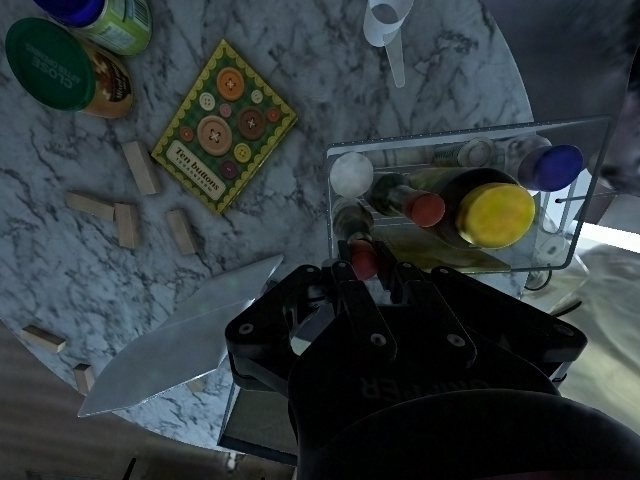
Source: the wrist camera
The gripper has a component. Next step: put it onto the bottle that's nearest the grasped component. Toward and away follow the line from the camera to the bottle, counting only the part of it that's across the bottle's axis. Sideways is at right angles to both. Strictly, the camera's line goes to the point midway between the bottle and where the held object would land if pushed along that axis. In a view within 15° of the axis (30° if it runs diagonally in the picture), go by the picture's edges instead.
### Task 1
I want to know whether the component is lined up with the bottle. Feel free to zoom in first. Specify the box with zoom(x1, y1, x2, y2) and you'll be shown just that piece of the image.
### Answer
zoom(310, 210, 410, 310)
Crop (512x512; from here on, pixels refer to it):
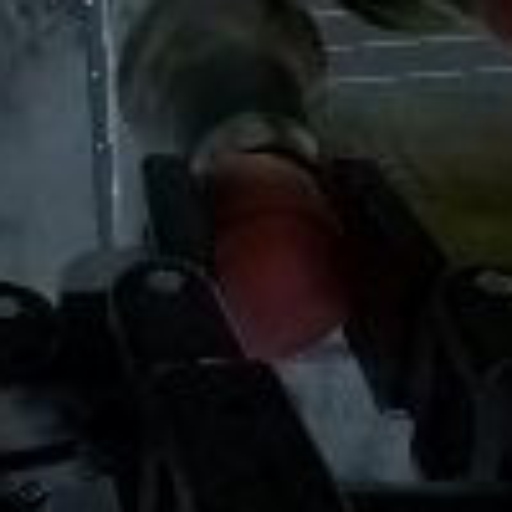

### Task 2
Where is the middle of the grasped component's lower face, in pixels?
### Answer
(246, 226)

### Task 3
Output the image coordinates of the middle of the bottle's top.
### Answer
(268, 208)

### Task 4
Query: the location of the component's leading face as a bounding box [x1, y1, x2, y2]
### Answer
[166, 153, 326, 295]

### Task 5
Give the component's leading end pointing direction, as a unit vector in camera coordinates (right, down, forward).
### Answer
[0.01, -0.41, 0.91]

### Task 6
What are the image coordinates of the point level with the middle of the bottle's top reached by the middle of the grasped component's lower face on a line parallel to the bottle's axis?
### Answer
(244, 219)

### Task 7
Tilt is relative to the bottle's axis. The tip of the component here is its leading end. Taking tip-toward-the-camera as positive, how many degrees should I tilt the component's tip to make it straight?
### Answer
-6 degrees

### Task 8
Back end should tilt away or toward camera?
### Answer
toward

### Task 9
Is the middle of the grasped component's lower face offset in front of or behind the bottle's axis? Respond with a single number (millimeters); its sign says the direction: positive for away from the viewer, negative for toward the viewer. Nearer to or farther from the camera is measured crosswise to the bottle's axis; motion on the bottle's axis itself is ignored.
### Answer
0

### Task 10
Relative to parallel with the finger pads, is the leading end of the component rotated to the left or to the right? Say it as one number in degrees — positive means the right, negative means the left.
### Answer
1

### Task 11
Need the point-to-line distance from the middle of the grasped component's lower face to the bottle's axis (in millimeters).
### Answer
4
